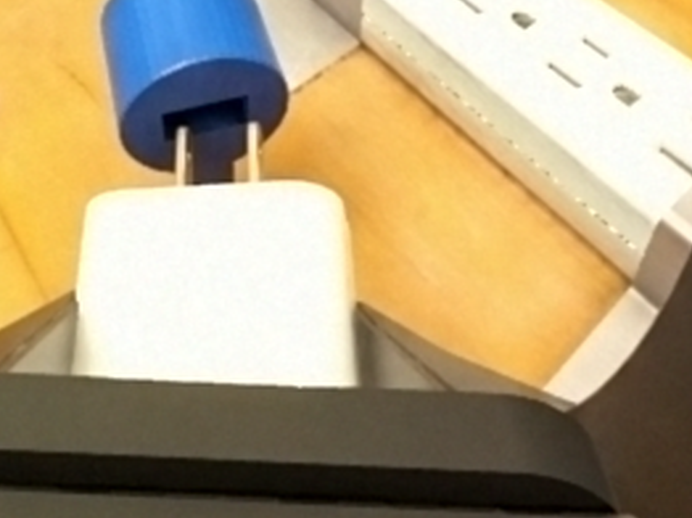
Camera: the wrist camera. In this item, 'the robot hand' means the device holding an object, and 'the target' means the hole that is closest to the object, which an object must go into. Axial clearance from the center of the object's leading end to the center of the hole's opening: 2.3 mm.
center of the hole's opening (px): (206, 118)
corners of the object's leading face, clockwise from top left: (178, 122), (256, 117), (262, 133), (185, 138)
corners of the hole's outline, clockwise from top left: (161, 114), (248, 94), (248, 122), (164, 142)
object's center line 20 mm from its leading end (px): (218, 247)
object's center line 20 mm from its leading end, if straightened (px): (251, 234)
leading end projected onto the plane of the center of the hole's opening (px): (217, 117)
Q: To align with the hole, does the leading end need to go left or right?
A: left
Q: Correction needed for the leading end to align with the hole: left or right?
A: left
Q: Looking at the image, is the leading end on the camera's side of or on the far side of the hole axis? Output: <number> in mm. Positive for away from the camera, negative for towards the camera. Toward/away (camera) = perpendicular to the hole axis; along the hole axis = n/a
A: 0.8
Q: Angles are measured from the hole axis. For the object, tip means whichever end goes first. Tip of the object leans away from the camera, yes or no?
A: No
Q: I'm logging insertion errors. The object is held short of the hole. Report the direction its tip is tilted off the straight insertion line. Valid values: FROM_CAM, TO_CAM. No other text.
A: TO_CAM
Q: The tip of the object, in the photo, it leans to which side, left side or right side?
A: right
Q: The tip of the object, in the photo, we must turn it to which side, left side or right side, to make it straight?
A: left
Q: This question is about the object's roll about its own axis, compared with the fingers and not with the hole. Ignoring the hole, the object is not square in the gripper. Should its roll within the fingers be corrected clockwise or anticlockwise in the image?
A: Clockwise
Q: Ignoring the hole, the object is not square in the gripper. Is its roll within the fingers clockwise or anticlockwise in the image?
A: Anticlockwise
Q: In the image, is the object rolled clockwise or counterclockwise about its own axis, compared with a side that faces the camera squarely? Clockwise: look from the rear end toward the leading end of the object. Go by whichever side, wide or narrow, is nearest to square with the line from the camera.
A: counterclockwise
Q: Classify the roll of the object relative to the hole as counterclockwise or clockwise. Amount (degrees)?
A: 11° counterclockwise
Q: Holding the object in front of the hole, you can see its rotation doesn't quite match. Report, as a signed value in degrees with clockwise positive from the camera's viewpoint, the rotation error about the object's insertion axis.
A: -11 degrees
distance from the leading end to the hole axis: 2.2 mm
